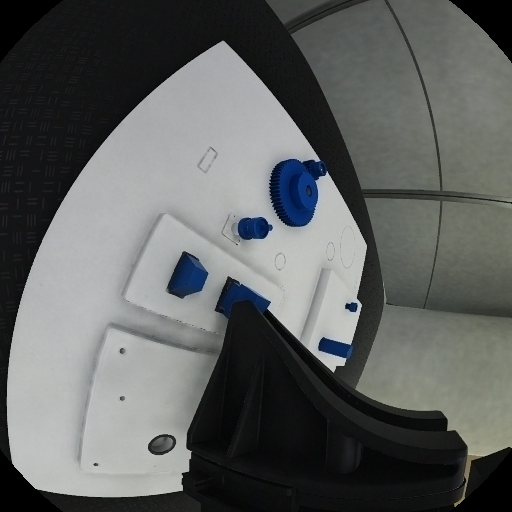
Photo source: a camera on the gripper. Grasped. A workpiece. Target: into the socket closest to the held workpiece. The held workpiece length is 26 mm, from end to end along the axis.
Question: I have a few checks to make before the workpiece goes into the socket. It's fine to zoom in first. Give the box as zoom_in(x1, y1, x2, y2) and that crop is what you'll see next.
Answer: zoom_in(180, 240, 280, 340)
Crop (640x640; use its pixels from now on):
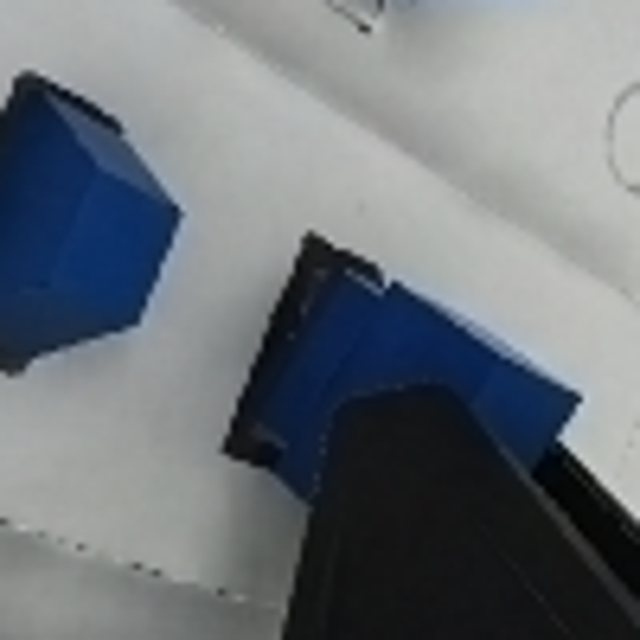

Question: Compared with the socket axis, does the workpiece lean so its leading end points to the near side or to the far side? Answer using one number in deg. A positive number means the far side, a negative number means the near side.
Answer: 0

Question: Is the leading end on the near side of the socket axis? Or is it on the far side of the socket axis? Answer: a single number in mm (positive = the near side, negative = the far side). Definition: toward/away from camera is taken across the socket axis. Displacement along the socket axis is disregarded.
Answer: +3.0

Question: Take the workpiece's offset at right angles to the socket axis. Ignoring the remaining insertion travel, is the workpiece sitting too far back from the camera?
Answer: No.

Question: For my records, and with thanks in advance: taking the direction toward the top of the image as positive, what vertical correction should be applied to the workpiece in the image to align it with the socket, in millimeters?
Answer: -1.6 mm

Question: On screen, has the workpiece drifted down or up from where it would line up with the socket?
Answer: Up

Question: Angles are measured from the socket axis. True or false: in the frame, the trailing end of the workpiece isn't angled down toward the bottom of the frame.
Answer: False

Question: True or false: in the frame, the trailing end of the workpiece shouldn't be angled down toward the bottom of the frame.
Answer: True

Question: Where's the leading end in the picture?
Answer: [318, 349]

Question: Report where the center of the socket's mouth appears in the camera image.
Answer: [318, 365]

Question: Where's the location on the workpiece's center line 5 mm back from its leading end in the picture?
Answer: [345, 371]

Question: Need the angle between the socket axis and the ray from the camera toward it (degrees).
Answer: 41 deg

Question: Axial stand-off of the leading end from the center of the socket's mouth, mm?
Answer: 2.8 mm

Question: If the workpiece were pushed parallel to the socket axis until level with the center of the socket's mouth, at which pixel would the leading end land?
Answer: [301, 344]

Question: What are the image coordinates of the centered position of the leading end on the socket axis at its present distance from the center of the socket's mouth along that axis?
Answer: [336, 370]

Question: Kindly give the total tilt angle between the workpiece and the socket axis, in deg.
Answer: 16 deg
